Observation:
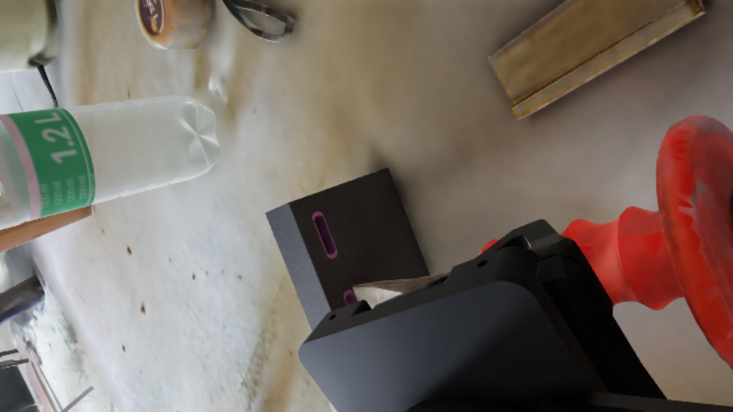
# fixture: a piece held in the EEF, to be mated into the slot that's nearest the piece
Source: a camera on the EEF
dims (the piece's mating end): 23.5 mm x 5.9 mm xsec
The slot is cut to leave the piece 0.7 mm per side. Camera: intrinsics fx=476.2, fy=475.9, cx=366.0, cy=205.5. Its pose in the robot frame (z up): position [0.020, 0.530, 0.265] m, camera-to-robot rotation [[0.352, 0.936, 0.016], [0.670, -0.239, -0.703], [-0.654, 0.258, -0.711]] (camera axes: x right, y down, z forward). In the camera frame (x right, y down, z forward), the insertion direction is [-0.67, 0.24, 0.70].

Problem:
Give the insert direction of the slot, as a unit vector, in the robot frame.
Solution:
[0.00, -1.00, 0.00]
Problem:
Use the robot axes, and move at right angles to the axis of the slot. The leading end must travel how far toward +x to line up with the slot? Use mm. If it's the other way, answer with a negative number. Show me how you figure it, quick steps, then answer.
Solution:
Move toward the bottom of the picture ≈ 5.1 mm, along [0.95, 0.00, 0.31]
Move further from the camera ≈ 0.5 mm, along [0.31, 0.00, -0.95]
x: 5.1 × 0.95 + 0.5 × 0.31 = 5.0 mm
Answer: 5.0
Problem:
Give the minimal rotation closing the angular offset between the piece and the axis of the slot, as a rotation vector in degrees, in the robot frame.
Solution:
[-7, 0, -2]
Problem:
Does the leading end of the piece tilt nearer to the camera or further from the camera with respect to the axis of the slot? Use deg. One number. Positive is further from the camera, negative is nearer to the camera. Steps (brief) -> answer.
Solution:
Leading end at [359, 304]
50 mm back along its center line: [413, 295]
If it were straight, that would be at [421, 295]
The difference has a component of 7.6 px nearer to the camera
At about 1.26 px/mm, that's 7.6 / 1.26 = 6.0 mm
Its rear end leans asin(6.0 / 50) = 7° that way, so its leading end points further from the camera
Answer: 7
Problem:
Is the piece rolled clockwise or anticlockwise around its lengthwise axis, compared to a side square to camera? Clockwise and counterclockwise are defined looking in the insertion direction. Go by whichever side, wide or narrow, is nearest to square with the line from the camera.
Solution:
Anticlockwise
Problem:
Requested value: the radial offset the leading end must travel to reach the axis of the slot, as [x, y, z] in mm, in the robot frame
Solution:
[5.0, 0.0, 1.1]
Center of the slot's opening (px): [355, 313]
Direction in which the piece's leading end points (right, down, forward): [-0.58, 0.25, 0.78]
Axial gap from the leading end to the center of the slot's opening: 4.9 mm
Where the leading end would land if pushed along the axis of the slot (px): [354, 304]
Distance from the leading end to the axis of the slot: 5.1 mm
